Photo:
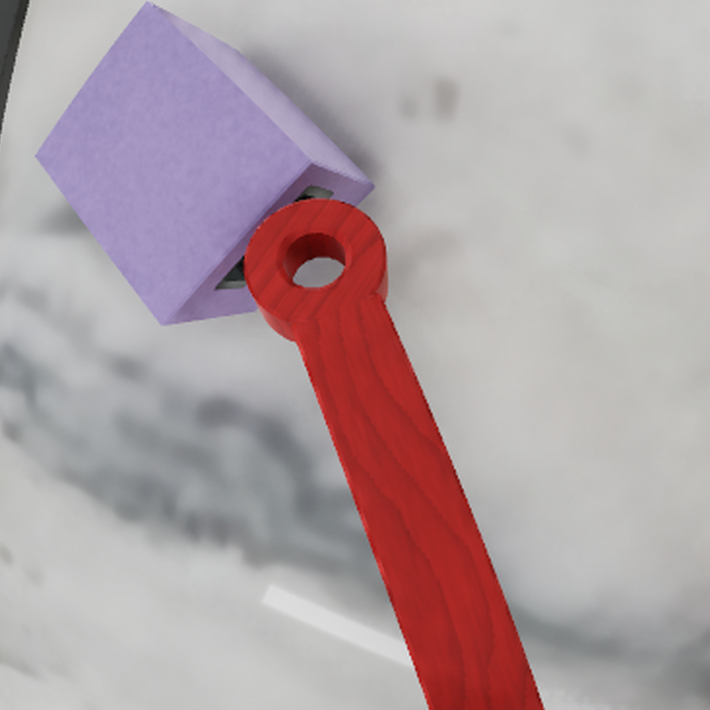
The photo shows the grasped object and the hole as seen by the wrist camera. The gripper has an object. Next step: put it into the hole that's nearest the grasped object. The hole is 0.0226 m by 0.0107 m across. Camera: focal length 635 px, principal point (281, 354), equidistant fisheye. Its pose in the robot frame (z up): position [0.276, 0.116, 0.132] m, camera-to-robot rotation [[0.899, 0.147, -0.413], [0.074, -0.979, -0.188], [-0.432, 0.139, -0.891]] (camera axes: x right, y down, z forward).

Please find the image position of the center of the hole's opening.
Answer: (274, 240)
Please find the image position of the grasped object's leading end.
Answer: (295, 218)
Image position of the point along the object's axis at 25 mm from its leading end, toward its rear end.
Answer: (349, 348)
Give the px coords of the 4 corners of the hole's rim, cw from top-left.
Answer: (303, 194), (325, 199), (249, 280), (222, 281)
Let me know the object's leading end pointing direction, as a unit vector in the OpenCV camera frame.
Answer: [-0.31, -0.87, 0.38]
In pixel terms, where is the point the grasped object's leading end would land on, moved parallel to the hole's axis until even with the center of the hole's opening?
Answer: (280, 201)
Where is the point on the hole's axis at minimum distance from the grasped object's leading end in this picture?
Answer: (288, 255)
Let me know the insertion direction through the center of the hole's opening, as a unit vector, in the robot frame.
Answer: [-0.75, 0.66, 0.00]
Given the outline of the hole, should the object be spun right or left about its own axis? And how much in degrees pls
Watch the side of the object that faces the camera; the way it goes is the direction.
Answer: 27 deg left
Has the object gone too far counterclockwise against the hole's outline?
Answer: No
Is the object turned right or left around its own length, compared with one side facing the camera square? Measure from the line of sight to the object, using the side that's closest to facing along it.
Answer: Right
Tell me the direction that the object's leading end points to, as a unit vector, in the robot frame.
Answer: [-0.56, 0.76, -0.33]
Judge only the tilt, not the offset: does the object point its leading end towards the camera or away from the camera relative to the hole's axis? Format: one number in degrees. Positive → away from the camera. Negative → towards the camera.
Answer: 15
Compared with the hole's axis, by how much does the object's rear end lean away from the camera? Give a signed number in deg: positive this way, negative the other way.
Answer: -15
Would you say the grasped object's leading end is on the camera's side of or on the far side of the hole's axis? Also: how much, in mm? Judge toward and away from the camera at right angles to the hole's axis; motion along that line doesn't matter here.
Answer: 13.1 mm to the camera's side
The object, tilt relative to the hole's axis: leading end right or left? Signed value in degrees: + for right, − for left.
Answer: 16
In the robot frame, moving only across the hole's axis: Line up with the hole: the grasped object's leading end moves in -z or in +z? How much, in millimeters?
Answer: 10.9 mm -z
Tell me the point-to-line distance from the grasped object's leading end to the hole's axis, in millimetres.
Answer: 14.2
